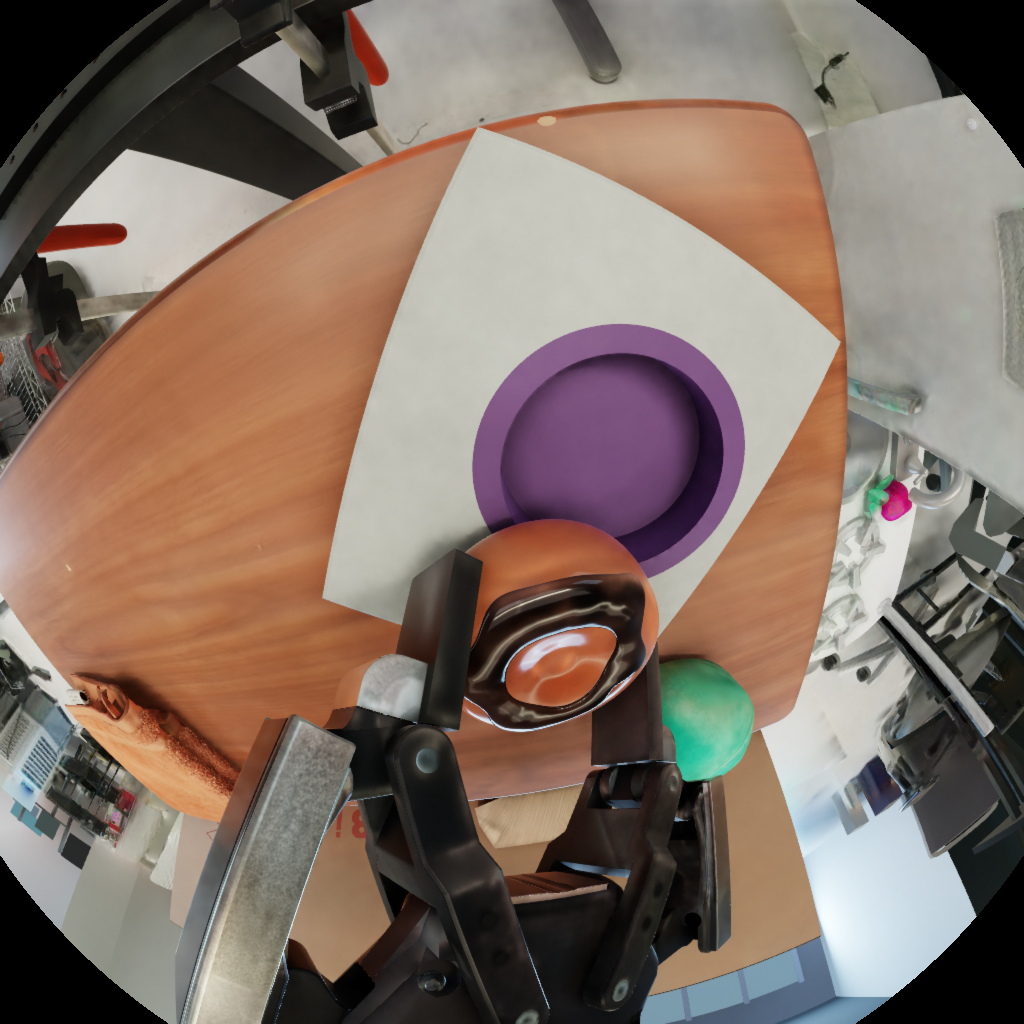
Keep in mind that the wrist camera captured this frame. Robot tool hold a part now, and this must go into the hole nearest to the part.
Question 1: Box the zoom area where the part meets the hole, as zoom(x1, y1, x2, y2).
zoom(210, 180, 800, 770)
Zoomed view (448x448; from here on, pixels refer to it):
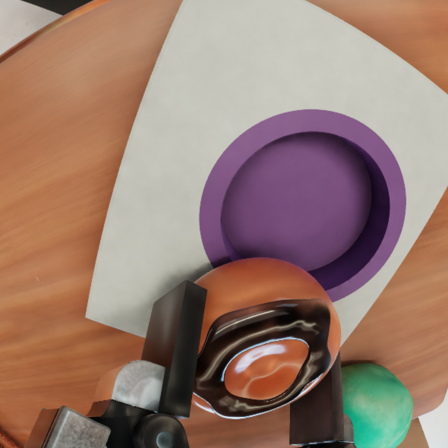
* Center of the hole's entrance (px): [310, 221]
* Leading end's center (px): [245, 323]
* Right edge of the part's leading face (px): [314, 292]
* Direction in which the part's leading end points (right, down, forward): [-0.23, -0.46, 0.86]
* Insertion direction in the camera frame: [-0.03, -0.47, 0.88]
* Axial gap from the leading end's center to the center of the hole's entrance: 8 mm
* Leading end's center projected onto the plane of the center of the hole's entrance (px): [244, 310]
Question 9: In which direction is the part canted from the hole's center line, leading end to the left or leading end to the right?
Left
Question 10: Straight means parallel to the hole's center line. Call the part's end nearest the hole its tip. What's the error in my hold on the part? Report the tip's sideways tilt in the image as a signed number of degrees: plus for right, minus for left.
-11.0°
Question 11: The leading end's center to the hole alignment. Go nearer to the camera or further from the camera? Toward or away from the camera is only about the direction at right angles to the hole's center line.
Nearer
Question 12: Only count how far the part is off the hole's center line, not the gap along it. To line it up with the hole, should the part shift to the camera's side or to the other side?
the camera's side
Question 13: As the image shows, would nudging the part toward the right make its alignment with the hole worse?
No
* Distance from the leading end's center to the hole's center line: 44 mm
